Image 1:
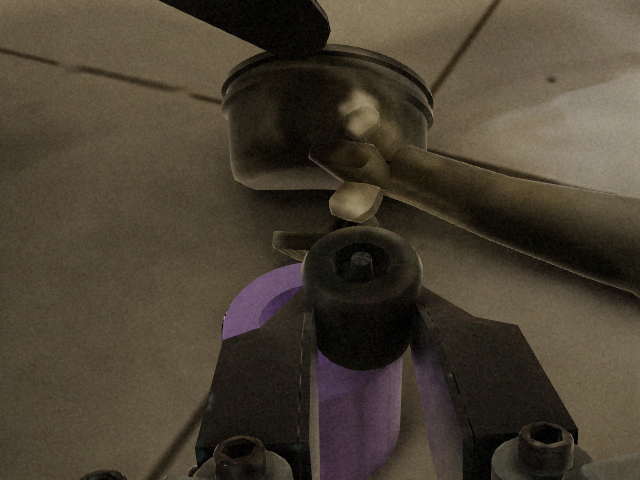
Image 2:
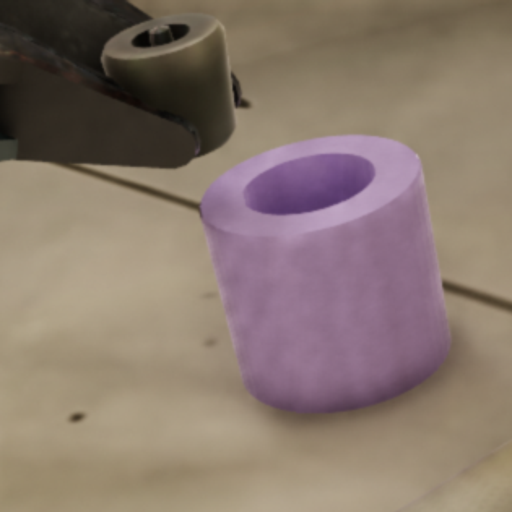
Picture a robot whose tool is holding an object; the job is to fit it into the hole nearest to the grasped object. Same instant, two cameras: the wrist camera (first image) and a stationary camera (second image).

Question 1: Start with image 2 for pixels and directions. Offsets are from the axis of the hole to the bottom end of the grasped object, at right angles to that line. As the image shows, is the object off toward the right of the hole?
No

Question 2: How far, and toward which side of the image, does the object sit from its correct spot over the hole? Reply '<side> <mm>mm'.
left 18mm

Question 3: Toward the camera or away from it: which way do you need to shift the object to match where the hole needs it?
Away

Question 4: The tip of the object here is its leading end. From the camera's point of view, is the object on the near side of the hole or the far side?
The near side.
